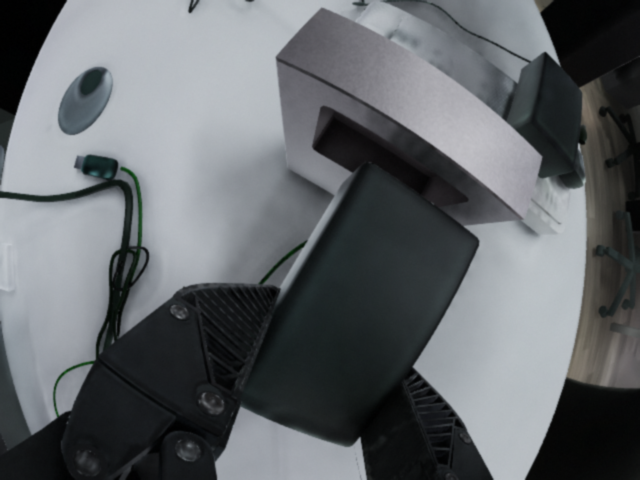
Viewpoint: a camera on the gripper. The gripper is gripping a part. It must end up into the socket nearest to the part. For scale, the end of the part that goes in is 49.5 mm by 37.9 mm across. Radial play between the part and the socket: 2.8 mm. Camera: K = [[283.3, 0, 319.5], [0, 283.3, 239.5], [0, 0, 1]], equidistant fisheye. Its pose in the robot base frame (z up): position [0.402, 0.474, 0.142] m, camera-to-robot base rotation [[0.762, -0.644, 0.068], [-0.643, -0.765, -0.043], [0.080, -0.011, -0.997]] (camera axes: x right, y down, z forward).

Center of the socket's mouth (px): (380, 168)
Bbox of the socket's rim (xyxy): [311, 101, 471, 213]
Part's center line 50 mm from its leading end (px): (341, 322)
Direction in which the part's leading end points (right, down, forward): [0.50, -0.86, 0.04]

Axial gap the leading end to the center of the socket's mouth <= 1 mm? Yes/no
No
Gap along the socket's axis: 5.1 mm
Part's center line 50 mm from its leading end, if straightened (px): (341, 323)
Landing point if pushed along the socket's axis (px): (414, 193)

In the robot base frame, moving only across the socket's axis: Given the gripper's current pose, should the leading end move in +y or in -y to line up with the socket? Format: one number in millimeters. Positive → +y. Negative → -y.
15.2

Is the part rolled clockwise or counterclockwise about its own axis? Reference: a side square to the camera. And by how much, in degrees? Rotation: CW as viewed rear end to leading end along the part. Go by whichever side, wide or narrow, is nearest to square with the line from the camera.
Clockwise, 16.5°

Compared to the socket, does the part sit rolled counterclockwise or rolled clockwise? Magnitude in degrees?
Clockwise, 0.7°

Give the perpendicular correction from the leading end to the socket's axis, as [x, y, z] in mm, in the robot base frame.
[-5.4, 15.2, 2.2]

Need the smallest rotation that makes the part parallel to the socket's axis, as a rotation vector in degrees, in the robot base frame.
[0, 1, 0]

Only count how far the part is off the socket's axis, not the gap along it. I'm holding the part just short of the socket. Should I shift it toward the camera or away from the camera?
I should shift it toward the camera.

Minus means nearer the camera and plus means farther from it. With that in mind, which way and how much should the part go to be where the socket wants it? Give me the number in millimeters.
-5.4 mm

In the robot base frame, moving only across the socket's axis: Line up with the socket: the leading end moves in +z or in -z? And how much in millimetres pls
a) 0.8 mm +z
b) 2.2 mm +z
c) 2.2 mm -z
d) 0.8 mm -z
b

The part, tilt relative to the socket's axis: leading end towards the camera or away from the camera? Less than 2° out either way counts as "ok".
ok

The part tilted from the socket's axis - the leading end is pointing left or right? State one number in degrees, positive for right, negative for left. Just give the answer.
0.3
